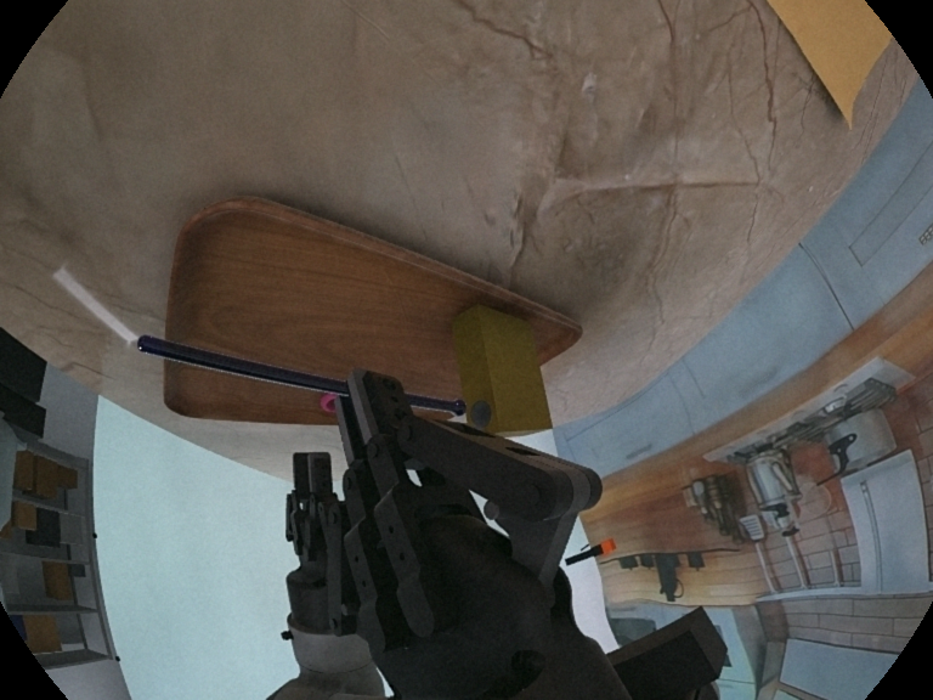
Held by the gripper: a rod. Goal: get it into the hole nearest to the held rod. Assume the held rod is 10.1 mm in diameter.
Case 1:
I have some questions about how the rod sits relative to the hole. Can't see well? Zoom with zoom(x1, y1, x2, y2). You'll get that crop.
zoom(400, 350, 530, 480)
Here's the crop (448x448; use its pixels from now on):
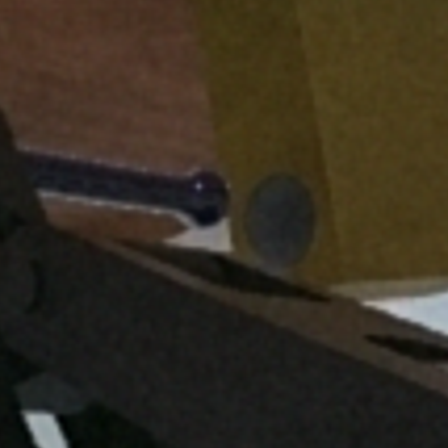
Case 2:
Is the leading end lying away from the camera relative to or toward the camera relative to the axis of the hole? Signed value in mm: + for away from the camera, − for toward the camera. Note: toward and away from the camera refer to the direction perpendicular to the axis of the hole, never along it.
3.4
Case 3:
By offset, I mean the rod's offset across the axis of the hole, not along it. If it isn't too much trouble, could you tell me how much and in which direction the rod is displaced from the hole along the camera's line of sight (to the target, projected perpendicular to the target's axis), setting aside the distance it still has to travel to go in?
3.4 mm away from the camera
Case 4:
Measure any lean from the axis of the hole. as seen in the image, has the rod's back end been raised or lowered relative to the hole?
it's been raised.
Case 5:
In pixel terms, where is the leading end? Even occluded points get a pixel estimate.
(219, 201)
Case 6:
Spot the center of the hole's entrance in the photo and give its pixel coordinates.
(279, 221)
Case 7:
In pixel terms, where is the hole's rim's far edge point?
(246, 220)
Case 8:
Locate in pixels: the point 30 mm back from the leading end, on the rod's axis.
(79, 179)
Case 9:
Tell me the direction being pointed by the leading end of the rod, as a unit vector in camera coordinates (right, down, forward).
[0.67, 0.22, 0.71]
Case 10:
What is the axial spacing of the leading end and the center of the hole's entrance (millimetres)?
11.0 mm
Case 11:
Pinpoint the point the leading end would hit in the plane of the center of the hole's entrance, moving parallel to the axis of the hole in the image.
(264, 202)
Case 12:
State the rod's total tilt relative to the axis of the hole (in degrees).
4.6 degrees
